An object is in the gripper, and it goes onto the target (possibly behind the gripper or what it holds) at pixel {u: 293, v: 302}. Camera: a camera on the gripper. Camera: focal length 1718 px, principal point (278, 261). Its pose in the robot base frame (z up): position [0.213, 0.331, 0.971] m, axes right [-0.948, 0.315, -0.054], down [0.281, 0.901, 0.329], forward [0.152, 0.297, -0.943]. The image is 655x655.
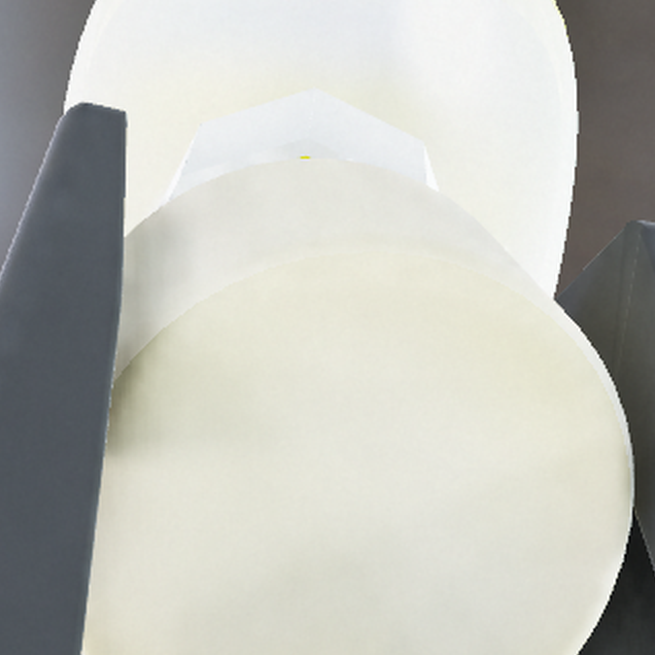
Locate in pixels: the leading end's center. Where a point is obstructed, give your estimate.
(301, 403)
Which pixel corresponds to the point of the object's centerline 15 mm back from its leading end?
(338, 491)
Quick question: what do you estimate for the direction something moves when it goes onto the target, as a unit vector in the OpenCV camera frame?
[0.05, -0.33, 0.94]
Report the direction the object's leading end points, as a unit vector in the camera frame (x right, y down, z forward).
[-0.13, -0.27, 0.95]
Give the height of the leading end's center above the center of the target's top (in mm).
27.9
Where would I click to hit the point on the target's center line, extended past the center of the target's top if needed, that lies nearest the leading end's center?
(274, 445)
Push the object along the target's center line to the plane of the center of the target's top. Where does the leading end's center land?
(315, 266)
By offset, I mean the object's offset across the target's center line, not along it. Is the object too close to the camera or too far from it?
Too close
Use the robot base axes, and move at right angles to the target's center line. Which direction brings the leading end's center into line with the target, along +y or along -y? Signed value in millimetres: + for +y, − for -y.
2.5
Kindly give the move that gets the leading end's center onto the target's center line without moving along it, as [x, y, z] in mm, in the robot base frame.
[2.8, 2.5, 0.0]
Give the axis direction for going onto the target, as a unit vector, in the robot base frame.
[0.00, 0.00, -1.00]
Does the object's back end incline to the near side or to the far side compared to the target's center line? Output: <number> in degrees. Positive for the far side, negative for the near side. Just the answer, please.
-5
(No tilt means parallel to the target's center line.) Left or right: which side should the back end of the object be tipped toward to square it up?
Left
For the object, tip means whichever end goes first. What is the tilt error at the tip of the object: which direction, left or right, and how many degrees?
Left, 10°
